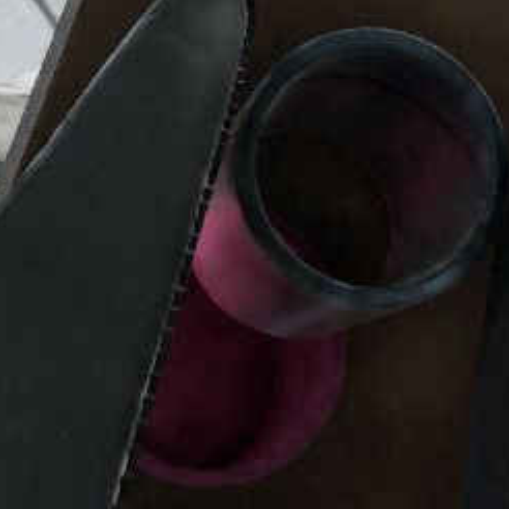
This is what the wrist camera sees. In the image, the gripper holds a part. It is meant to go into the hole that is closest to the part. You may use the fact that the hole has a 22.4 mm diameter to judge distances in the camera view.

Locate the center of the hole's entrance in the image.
(209, 332)
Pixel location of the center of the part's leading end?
(296, 226)
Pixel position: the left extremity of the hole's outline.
(75, 319)
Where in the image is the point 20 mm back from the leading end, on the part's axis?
(360, 177)
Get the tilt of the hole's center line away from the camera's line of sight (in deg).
21°
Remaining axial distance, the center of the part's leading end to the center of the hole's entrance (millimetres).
4.7 mm
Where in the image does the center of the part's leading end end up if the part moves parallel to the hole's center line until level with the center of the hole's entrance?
(277, 241)
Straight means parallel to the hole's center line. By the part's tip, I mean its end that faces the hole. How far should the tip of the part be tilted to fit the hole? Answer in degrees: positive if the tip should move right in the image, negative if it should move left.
-8°
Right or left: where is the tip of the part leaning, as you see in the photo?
right
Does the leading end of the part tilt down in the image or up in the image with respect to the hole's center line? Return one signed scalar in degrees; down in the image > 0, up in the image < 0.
-8
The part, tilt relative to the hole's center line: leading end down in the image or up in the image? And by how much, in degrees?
up, 8°
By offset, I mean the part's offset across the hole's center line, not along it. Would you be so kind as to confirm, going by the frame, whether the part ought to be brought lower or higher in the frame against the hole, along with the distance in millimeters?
Lower, 8.7 mm
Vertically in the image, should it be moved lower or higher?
Lower
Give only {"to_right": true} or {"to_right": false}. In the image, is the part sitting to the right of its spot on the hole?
{"to_right": true}
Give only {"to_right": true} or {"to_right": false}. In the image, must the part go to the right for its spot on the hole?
{"to_right": false}
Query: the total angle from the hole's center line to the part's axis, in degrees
11°
